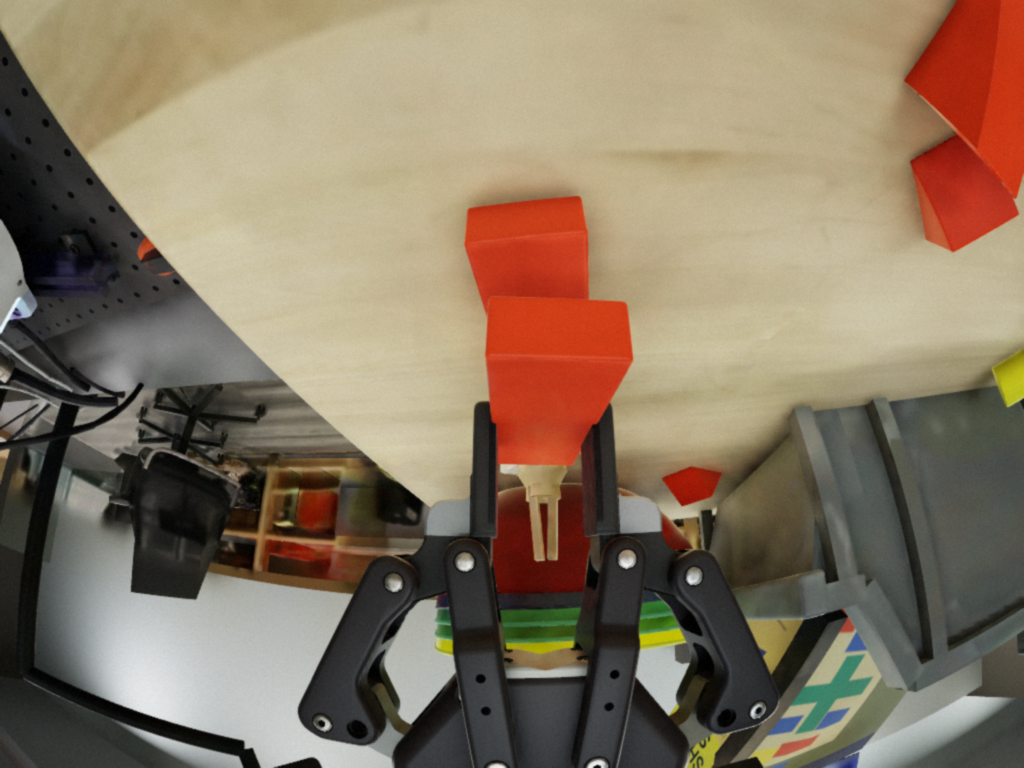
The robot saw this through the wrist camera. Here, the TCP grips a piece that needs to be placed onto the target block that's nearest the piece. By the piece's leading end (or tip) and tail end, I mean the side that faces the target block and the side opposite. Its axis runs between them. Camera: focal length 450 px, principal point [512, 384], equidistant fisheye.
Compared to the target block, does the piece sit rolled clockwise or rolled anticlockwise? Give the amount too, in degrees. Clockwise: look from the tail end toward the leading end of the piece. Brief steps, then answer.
Across its leading end, its midline runs from [493, 381] to [592, 383]
Matched to the target block, that would run from [494, 384] to [593, 380]
So it's rolled about 9° clockwise
Answer: Clockwise, 9 degrees

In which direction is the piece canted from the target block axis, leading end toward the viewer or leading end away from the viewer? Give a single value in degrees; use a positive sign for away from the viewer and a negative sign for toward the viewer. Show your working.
If it were straight, the piece would be seen about 61° from end-on
It's seen about 66° from end-on
Its tail end leans 66 - 61 = 5° away from the viewer, so its leading end points toward the viewer
Answer: -5

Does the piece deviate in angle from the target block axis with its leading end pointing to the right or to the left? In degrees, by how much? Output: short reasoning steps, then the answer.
Leading end at [543, 382]
10 mm back along its center line: [543, 414]
If it were straight, that would be at [545, 413]
The difference has a component of 1.5 px to the left
At about 3.52 px/mm, that's 1.5 / 3.52 = 0.4 mm
Its tail end leans asin(0.4 / 10) = 2° that way, so its leading end points to the right
Answer: Right, 2 degrees

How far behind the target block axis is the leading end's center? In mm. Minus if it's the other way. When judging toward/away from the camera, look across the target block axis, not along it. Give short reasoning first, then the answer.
Leading end at [543, 382], target block at [542, 343]
Gap along the axis ≈ 13.5 mm
Pushed straight on, it lands at [541, 344]
Its miss has a component of 0.9 px away from the viewer
Scale that way ≈ 1.81 px/mm
Offset = 0.9 / 1.81 = 0.5 mm
Answer: 0.5
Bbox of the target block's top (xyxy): [461, 230, 590, 409]
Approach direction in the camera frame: [-0.01, -0.87, 0.49]
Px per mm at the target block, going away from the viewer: 1.8
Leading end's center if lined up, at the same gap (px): [544, 381]
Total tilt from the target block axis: 6 degrees
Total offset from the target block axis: 0.5 mm
